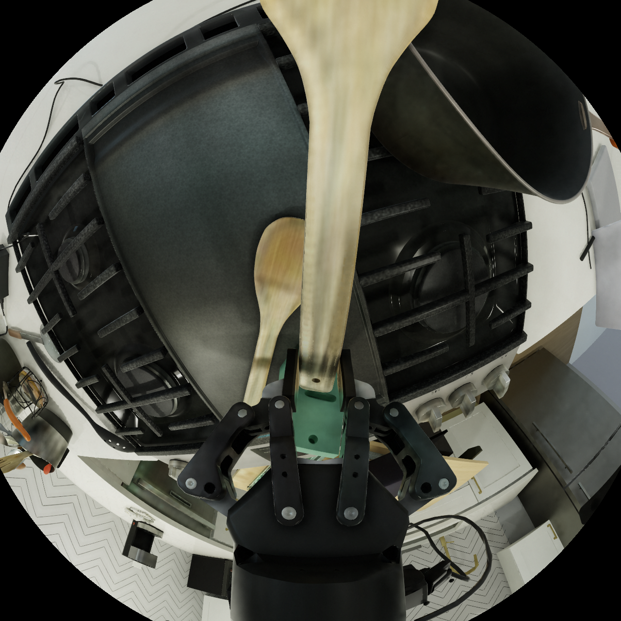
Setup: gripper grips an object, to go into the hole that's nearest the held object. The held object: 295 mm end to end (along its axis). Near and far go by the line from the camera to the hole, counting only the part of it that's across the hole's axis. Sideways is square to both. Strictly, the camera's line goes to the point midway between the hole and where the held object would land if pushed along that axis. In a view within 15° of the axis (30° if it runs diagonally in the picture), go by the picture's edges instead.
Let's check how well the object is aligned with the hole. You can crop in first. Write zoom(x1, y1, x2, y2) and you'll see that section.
zoom(260, 310, 380, 430)
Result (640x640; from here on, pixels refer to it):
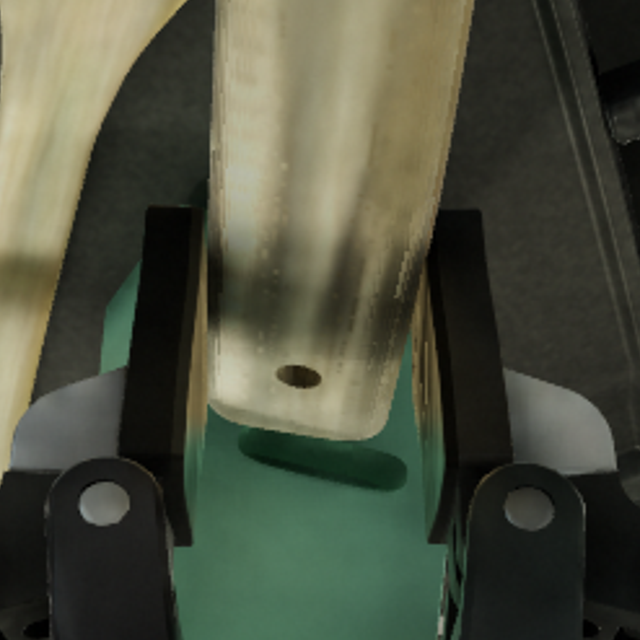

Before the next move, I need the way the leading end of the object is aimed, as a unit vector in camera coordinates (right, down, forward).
[-0.02, 0.68, 0.73]

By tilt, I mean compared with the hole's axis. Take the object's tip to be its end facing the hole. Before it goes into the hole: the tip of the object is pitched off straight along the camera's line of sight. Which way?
Away from the lens

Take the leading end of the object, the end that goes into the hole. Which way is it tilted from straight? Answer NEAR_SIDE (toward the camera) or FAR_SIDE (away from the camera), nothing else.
FAR_SIDE

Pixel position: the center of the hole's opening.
(323, 458)

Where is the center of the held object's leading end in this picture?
(295, 416)

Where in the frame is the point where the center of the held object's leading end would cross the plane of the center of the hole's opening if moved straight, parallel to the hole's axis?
(277, 451)

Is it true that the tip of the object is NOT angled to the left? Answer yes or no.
yes

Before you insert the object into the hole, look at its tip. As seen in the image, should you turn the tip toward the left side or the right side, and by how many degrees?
The left side, 8 degrees

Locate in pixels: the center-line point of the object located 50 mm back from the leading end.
(313, 240)
